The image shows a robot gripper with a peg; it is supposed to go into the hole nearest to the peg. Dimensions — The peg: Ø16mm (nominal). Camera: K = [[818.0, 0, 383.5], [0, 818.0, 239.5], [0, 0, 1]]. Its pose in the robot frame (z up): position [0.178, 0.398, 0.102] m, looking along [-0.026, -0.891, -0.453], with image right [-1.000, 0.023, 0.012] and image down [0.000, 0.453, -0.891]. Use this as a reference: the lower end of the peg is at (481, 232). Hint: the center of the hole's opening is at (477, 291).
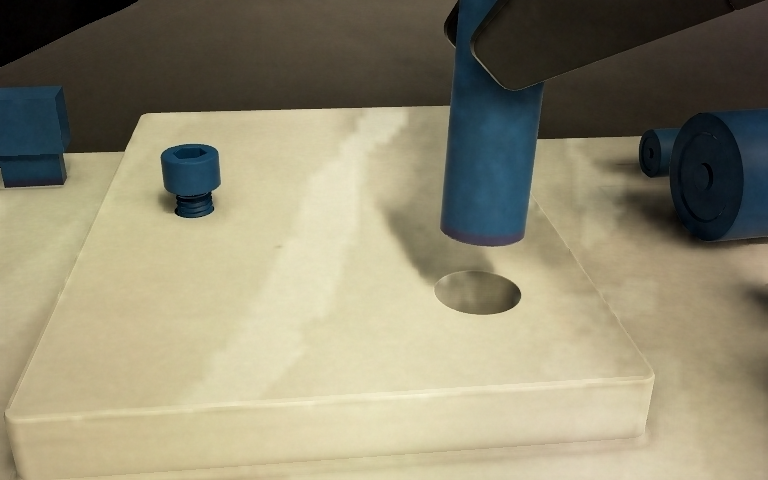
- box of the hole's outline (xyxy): [434, 270, 519, 313]
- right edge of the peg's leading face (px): (524, 236)
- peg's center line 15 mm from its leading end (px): (490, 155)
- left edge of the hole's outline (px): (434, 287)
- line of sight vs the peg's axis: 70.7 deg
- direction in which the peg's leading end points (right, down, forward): [-0.06, 0.94, 0.35]
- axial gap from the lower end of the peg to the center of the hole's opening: 13 mm
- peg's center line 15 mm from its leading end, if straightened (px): (487, 157)
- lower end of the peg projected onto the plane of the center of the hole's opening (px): (477, 292)
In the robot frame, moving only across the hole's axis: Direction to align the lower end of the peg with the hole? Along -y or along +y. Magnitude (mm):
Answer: 0 mm
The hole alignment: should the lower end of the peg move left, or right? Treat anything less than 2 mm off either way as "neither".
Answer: neither
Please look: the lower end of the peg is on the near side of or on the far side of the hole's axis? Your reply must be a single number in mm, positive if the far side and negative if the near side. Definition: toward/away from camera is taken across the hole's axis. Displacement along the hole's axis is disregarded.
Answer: 0
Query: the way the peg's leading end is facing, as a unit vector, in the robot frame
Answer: [0.05, 0.11, -0.99]
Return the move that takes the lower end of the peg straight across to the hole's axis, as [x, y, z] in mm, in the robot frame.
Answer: [-0.1, -0.4, 0.0]
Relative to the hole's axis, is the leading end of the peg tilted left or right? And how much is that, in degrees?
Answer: 1.9 deg left
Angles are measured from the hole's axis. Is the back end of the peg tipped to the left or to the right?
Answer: right
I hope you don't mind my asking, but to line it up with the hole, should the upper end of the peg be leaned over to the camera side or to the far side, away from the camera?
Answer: Camera side
